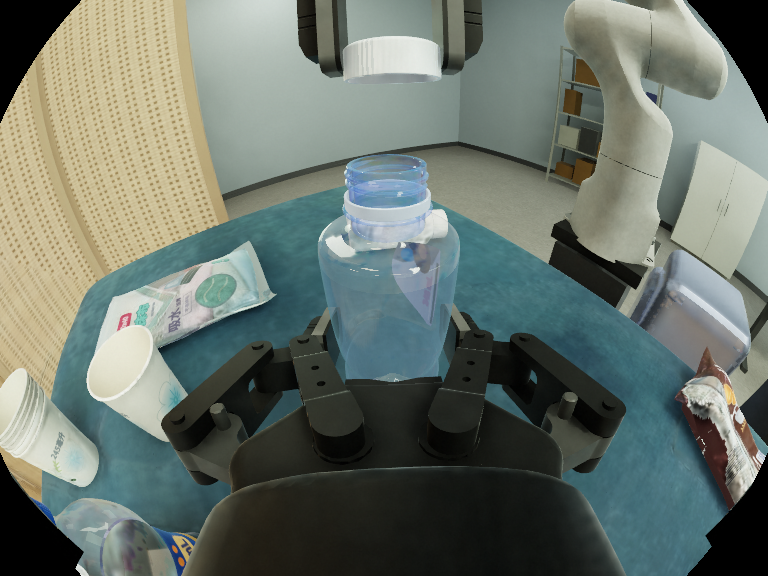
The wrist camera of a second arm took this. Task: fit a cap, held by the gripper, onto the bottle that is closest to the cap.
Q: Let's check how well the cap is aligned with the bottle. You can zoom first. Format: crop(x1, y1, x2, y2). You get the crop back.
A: crop(300, 30, 530, 260)
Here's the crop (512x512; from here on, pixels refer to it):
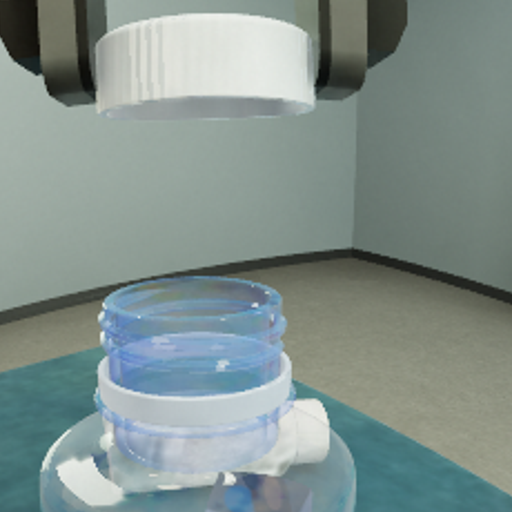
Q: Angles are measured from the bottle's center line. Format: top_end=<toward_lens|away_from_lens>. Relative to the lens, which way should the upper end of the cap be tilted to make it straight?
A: top_end=toward_lens
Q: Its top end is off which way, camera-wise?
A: Away from the camera.
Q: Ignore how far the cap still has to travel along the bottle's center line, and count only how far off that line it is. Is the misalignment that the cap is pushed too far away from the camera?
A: Yes
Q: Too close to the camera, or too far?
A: Too far.
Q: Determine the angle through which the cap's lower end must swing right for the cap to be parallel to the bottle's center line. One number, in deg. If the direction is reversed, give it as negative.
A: -1
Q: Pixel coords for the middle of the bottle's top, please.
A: (192,295)
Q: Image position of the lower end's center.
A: (206,109)
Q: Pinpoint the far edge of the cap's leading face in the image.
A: (205,120)
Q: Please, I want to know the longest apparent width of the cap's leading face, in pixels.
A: 217 px
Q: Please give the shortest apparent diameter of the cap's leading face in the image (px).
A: 24 px
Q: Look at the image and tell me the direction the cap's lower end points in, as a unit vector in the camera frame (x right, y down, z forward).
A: [0.04, 0.82, 0.57]
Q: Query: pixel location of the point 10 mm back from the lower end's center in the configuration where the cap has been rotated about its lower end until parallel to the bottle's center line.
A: (204,47)
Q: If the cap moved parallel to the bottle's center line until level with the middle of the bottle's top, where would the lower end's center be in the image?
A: (210,290)
